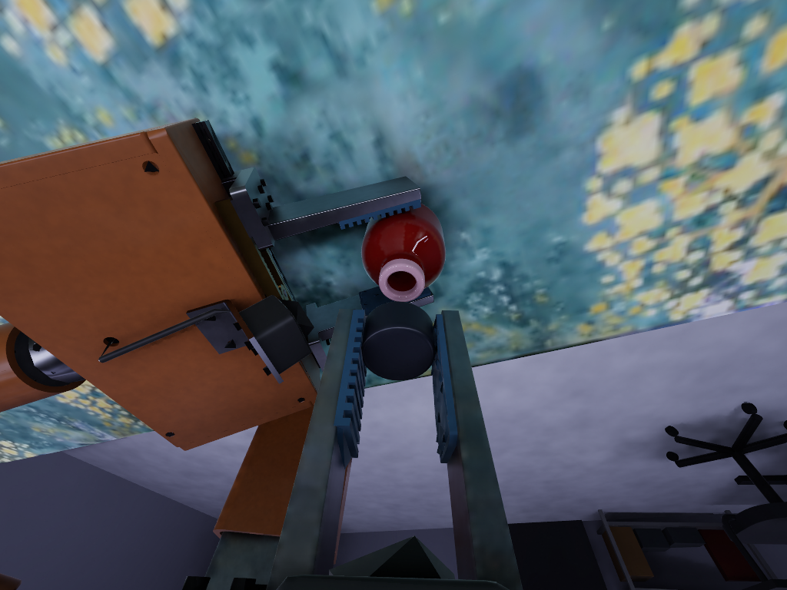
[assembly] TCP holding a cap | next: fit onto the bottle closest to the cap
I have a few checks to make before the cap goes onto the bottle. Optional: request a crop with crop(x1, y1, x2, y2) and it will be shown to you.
crop(320, 220, 490, 390)
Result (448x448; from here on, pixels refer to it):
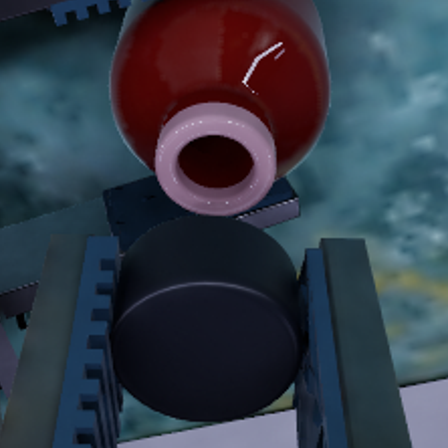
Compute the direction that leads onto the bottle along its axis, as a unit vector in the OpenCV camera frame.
[0.06, -0.62, 0.78]
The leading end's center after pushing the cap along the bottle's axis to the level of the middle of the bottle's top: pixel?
[214, 157]
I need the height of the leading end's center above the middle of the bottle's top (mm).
33
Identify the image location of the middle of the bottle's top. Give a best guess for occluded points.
[214, 171]
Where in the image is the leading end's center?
[206, 289]
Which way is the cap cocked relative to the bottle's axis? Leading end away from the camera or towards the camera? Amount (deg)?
6° away
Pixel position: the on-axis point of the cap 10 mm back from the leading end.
[205, 337]
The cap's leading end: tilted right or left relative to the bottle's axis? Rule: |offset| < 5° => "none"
none
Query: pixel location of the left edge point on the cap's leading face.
[116, 284]
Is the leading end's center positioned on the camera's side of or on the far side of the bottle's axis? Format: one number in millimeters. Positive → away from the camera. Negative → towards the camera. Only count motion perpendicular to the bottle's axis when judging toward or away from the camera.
-3
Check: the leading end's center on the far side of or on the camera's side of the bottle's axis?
Camera's side
